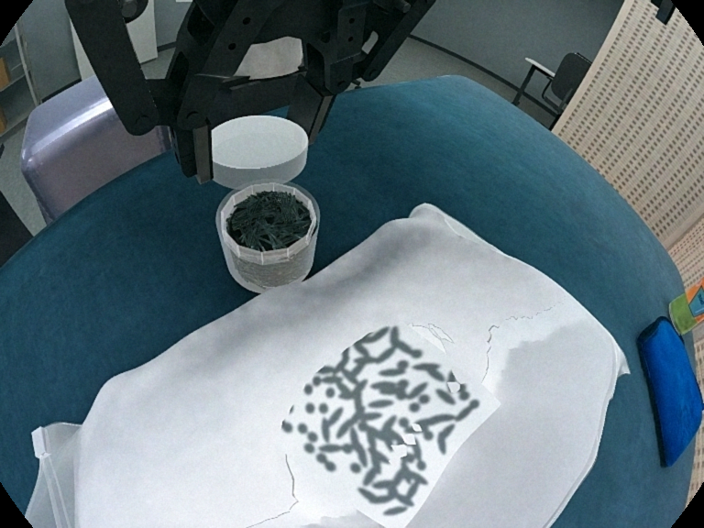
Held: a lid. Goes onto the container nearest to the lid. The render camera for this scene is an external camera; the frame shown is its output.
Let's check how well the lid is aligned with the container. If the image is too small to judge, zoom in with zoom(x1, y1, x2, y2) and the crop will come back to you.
zoom(150, 80, 380, 310)
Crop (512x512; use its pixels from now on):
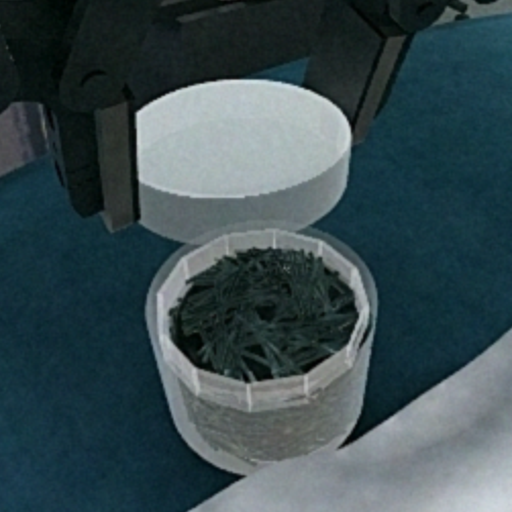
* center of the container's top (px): (261, 299)
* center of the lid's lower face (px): (234, 172)
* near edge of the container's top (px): (269, 387)
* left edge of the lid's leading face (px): (122, 181)
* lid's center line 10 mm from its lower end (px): (233, 136)
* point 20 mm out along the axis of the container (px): (259, 230)
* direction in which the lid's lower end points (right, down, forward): [-0.19, 0.57, 0.80]
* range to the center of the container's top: 14.1 cm
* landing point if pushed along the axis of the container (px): (236, 213)

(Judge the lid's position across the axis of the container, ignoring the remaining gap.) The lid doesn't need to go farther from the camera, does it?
No, it doesn't.

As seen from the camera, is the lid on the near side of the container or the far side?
far

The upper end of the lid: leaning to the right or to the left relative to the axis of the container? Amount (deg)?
right, 0.2 degrees
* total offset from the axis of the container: 31 mm
